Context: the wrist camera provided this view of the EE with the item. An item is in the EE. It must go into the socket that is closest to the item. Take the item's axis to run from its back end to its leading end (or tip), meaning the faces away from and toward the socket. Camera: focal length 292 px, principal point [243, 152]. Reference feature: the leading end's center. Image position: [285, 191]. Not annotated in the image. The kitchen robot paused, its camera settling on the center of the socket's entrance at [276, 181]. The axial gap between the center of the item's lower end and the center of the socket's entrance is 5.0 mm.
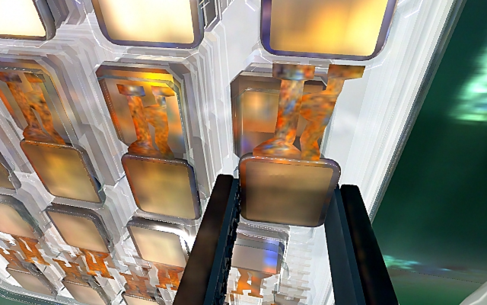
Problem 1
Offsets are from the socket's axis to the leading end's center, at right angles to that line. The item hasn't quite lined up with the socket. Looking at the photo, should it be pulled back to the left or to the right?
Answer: It should be pulled back to the left.
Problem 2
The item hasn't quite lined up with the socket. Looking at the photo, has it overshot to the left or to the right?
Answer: It has overshot to the right.
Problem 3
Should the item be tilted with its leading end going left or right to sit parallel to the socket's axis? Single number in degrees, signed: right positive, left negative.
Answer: 4
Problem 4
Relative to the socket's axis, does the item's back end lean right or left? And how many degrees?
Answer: Right, 4°
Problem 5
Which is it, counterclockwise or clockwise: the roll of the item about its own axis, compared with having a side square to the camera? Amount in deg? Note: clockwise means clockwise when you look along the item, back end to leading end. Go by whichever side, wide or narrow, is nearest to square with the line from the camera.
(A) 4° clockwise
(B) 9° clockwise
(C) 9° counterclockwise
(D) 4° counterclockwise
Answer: A
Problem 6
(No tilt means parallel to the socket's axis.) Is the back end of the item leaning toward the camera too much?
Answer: No
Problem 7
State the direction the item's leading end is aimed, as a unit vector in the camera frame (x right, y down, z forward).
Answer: [0.13, -0.69, 0.71]
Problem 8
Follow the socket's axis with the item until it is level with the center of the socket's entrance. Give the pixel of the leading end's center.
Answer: [286, 181]
